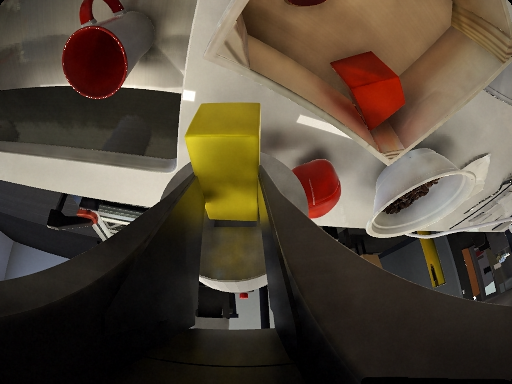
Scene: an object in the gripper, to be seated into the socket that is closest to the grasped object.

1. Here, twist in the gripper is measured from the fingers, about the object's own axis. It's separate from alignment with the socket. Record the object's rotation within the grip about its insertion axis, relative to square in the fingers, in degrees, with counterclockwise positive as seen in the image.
-5°

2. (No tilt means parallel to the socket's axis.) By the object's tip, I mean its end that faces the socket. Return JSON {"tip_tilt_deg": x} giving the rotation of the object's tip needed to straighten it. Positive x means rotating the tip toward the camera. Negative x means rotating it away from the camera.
{"tip_tilt_deg": -5}

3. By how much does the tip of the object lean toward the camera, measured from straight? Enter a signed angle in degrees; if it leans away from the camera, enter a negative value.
5°

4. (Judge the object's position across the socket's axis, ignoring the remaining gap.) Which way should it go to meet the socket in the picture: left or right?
Left

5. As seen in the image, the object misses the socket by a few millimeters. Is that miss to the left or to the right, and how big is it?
To the right, 3.1 mm

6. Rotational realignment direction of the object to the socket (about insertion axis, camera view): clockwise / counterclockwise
counterclockwise

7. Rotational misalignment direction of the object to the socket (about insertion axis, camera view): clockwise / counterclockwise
clockwise

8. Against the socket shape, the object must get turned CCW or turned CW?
CCW
